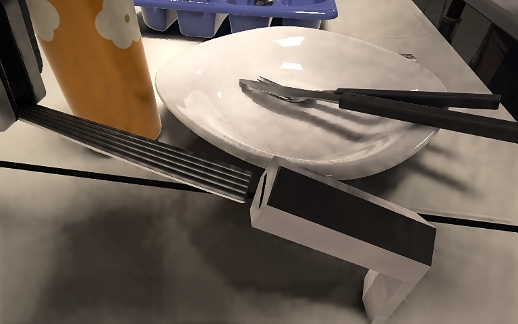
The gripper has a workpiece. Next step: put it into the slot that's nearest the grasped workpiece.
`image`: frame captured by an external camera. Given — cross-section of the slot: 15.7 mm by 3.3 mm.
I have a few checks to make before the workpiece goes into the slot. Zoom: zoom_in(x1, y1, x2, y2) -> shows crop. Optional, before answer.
zoom_in(80, 80, 280, 280)
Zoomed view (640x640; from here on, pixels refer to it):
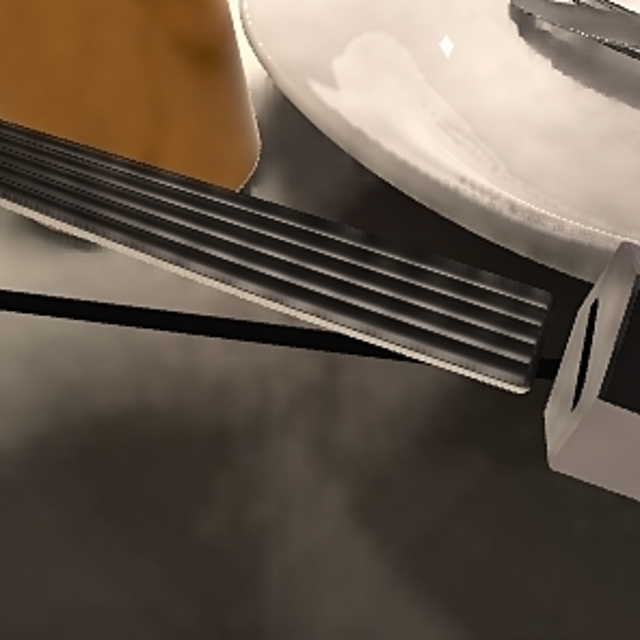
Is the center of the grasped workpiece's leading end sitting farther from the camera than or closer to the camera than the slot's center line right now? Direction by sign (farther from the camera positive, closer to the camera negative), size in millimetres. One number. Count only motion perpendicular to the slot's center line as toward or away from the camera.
1
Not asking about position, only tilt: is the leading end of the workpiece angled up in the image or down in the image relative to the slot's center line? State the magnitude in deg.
Up, 3 degrees
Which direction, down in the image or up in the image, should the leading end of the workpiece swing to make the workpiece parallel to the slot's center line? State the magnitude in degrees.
Down, 3 degrees
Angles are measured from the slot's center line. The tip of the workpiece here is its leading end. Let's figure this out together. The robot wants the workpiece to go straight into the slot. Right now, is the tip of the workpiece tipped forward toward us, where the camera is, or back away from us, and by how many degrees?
Forward toward us, 6 degrees.
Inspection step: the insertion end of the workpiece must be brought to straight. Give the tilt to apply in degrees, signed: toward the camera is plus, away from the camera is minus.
-6°
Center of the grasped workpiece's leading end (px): (544, 342)
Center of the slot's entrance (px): (586, 349)
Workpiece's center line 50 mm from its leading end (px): (97, 195)
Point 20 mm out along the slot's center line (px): (413, 282)
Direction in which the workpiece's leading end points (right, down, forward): [0.95, 0.32, 0.06]
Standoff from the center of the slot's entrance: 4 mm
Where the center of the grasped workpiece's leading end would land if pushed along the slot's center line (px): (581, 356)
